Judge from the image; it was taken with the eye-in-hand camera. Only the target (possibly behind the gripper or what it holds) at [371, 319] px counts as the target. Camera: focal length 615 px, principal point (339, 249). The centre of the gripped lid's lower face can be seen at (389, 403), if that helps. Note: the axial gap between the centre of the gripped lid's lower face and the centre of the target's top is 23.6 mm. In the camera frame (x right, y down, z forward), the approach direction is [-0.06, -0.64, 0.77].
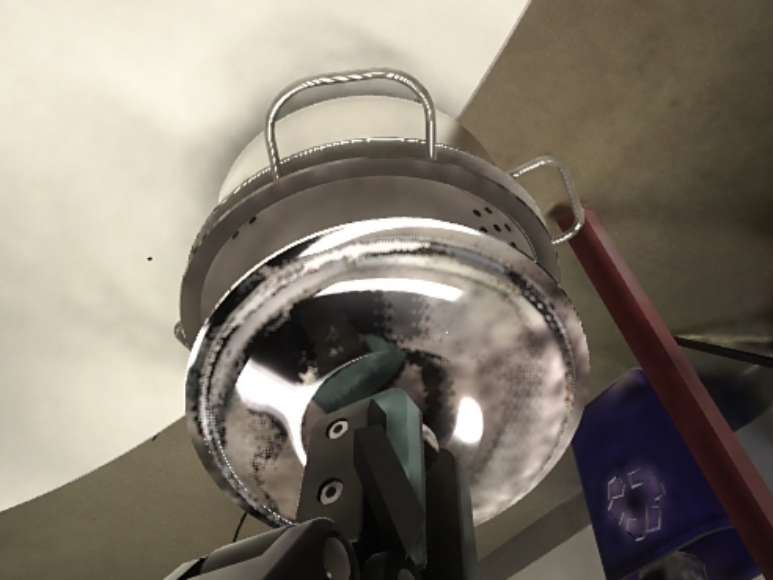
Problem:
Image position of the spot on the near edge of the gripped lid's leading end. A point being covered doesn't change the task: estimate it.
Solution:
(360, 219)
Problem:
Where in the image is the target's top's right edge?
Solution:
(561, 293)
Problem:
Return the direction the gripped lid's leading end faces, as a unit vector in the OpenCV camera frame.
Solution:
[-0.06, -0.42, 0.91]
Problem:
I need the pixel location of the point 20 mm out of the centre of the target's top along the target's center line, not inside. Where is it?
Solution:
(379, 380)
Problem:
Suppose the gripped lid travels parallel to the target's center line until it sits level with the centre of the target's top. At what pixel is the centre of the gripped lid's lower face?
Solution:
(378, 331)
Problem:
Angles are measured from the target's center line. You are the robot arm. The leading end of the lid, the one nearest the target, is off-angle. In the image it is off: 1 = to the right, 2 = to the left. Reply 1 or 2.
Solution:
2
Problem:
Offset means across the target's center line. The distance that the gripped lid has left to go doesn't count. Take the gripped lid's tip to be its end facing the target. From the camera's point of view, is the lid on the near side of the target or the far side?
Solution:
The far side.
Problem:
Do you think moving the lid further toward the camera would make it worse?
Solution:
No
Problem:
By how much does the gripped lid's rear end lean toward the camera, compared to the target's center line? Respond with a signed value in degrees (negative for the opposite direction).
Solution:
15
